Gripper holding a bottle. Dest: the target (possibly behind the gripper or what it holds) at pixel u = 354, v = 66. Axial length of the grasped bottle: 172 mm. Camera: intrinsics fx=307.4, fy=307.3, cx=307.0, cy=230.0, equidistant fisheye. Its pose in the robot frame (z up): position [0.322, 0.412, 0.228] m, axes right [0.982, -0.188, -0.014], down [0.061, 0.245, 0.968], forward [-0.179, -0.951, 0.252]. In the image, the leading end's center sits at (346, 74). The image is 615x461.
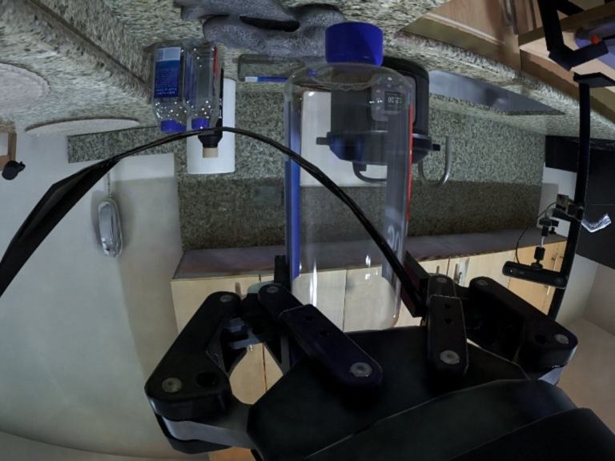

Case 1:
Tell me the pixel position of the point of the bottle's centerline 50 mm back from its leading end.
(346, 170)
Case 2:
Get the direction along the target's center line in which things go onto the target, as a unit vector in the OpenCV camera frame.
[0.01, -0.97, -0.25]
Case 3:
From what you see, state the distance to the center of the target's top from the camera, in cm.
17.1 cm
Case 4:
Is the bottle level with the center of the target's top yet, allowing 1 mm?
no
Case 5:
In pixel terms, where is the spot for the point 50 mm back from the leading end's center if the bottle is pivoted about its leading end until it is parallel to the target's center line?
(344, 169)
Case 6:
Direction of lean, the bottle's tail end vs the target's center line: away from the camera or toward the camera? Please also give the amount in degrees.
0°
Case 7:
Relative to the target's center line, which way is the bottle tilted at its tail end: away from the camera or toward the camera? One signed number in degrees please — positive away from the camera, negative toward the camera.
0
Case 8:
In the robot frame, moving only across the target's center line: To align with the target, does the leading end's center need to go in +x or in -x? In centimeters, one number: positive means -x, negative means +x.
-0.37
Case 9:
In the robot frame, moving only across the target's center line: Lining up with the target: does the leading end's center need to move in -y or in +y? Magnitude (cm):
-y, 0.60 cm
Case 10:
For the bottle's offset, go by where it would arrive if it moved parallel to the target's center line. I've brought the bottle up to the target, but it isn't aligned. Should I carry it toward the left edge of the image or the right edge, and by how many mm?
The right edge, 4.0 mm
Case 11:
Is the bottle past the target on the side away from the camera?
No
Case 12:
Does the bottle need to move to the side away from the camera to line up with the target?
Yes
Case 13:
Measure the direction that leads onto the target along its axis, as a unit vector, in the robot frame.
[0.00, 0.00, -1.00]
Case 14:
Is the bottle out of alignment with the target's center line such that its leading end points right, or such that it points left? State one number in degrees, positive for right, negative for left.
-1
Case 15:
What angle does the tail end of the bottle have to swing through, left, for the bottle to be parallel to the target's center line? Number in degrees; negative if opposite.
+1
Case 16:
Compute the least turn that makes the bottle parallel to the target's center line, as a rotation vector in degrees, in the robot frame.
[0, -1, 0]
